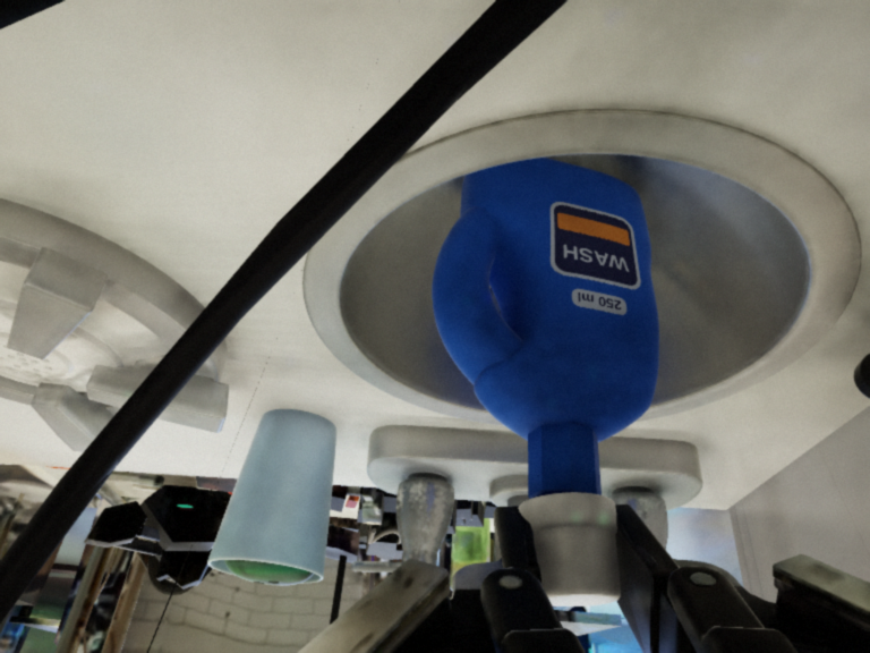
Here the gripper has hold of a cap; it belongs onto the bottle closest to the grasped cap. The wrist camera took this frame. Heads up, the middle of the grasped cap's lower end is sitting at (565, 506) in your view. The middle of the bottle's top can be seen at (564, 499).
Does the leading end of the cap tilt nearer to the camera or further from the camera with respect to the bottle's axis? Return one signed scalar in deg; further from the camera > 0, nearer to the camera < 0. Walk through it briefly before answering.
Leading end at (565, 506)
20 mm back along its center line: (575, 587)
If it were straight, that would be at (569, 587)
The difference has a component of 0.2 px further from the camera
At about 0.75 px/mm, that's 0.2 / 0.75 = 0.3 mm
Its back end leans asin(0.3 / 20) = 1° that way, so its leading end points nearer to the camera
Answer: -1
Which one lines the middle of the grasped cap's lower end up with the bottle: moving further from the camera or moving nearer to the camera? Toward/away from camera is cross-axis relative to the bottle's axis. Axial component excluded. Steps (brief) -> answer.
Leading end at (565, 506), bottle at (564, 499)
Gap along the axis ≈ 3.6 mm
Pushed straight on, it lands at (565, 493)
Its miss has a component of 6.8 px nearer to the camera
Scale that way ≈ 1.14 px/mm
Offset = 6.8 / 1.14 = 6.0 mm
Answer: further
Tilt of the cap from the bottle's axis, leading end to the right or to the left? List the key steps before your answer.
Leading end at (565, 506)
20 mm back along its center line: (575, 587)
If it were straight, that would be at (569, 587)
The difference has a component of 5.9 px to the right
At about 4.14 px/mm, that's 5.9 / 4.14 = 1.4 mm
Its back end leans asin(1.4 / 20) = 4° that way, so its leading end points to the left
Answer: left
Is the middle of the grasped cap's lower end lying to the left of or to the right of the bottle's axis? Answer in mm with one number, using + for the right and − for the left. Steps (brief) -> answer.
Leading end at (565, 506), bottle at (564, 499)
Gap along the axis ≈ 3.6 mm
Pushed straight on, it lands at (565, 493)
Its miss has a component of 0.6 px to the right
Scale that way ≈ 3.74 px/mm
Offset = 0.6 / 3.74 = 0.2 mm
Answer: +0.2
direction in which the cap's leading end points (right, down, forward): [0.00, -0.84, 0.54]
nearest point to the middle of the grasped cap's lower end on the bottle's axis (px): (565, 513)
